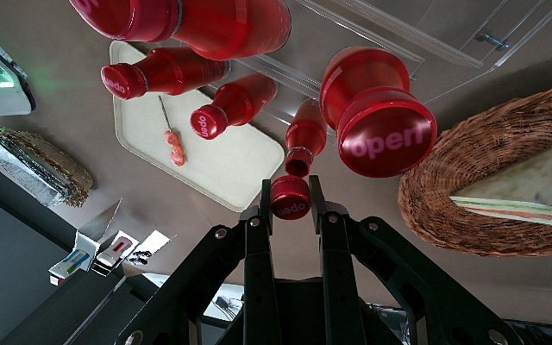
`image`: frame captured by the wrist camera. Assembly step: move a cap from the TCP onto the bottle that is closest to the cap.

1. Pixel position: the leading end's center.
[289, 190]
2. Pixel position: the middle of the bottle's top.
[297, 168]
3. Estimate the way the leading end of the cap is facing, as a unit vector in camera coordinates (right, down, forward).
[0.02, -0.58, 0.82]
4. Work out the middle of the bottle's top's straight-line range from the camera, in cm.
16.6 cm
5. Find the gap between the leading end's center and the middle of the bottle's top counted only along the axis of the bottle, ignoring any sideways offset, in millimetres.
36.1
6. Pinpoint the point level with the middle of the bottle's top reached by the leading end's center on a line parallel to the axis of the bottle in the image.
[297, 164]
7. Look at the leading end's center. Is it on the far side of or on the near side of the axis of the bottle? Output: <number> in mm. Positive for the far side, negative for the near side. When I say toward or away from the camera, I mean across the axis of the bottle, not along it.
-4.0
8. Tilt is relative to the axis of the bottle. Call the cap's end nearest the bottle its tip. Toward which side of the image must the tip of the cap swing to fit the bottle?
Right
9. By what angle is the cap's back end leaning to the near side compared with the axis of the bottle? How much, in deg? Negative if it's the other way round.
3
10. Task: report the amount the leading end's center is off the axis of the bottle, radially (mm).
4.1
